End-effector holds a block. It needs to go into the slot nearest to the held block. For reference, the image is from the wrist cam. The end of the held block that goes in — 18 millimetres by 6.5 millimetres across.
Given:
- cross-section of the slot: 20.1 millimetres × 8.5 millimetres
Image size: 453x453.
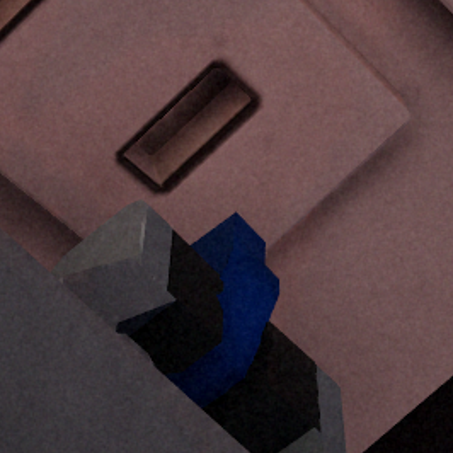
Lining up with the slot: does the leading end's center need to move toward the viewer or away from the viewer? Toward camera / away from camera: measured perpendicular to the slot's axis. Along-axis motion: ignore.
toward

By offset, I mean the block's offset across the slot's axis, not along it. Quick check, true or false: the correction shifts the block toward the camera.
True
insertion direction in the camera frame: [-0.18, -0.43, 0.88]

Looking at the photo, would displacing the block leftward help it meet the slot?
No

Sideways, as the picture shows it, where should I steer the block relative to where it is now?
Further right
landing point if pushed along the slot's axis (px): [173, 170]
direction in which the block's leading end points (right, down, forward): [0.03, -0.46, 0.88]
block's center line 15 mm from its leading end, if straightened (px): [221, 322]
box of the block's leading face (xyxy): [139, 211, 266, 311]
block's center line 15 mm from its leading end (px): [196, 326]
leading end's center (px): [202, 262]

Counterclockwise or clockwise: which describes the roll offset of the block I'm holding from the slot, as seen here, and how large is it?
Clockwise, 1.6°.

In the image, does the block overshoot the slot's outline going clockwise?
Yes.
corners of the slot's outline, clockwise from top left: [121, 156], [216, 66], [254, 101], [160, 189]
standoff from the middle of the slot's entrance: 27.4 mm
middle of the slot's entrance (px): [188, 128]
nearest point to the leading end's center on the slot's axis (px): [219, 216]
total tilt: 12.7°
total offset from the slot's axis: 7.3 mm
